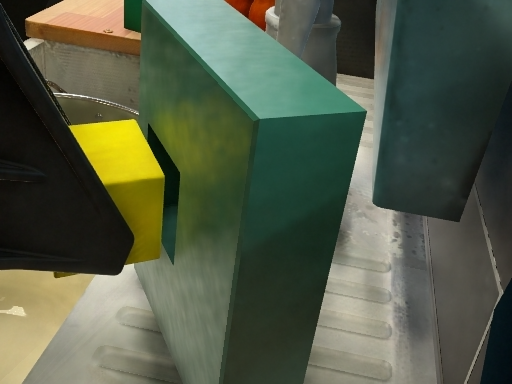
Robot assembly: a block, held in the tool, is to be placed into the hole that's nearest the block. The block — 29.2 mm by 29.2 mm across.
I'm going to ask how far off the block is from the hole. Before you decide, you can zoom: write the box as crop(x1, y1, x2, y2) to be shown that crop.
crop(20, 60, 260, 300)
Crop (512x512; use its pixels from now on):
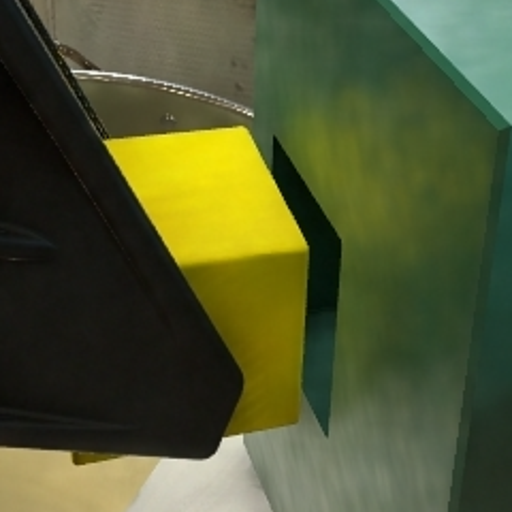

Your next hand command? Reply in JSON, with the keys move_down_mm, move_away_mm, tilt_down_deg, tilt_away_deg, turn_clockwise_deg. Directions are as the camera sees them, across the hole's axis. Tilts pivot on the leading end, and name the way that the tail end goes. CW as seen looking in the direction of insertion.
{"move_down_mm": 1.8, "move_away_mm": -3.2, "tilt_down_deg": -2, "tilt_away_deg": -1, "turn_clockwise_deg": -5}

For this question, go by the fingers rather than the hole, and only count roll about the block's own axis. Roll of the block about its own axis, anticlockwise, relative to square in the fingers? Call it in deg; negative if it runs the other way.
-10.2
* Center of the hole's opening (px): [300, 283]
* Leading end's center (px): [273, 273]
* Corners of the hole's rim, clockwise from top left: [273, 132], [342, 241], [328, 440], [266, 317]
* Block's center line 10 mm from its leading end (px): [198, 284]
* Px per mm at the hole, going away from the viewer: 2.0
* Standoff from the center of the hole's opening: 0.26 cm
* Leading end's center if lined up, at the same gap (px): [280, 285]
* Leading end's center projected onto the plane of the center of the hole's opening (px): [292, 271]
